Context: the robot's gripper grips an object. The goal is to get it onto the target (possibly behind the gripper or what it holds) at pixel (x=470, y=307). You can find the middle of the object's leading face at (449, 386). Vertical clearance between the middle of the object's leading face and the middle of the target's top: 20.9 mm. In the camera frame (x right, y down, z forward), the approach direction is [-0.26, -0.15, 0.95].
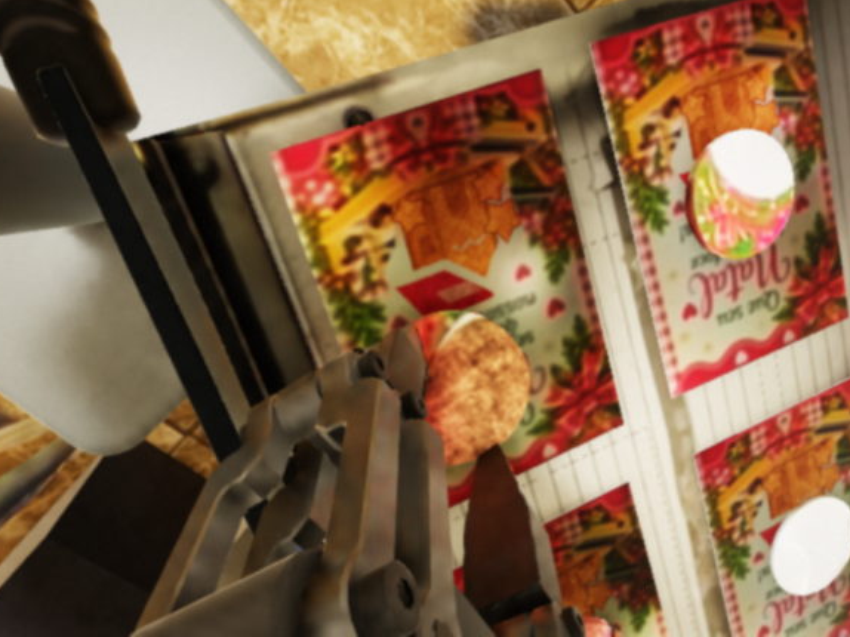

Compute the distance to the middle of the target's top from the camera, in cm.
19.5 cm
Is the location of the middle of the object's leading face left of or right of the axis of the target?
left
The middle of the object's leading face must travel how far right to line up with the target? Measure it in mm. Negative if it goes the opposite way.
14.6
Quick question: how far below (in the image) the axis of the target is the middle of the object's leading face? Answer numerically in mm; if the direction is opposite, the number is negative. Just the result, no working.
22.1
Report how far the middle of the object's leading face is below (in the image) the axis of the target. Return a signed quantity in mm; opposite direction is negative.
22.1
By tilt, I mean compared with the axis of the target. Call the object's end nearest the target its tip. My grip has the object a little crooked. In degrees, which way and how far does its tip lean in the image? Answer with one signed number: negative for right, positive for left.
-7°
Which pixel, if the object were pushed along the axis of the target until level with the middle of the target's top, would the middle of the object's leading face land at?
(433, 367)
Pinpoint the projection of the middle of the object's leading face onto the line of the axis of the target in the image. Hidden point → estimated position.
(491, 319)
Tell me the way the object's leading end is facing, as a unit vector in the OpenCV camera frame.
[-0.13, -0.20, 0.97]
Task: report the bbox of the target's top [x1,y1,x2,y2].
[266, 68, 625, 530]
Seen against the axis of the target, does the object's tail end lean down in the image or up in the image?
down
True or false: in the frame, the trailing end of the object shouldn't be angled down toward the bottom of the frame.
True
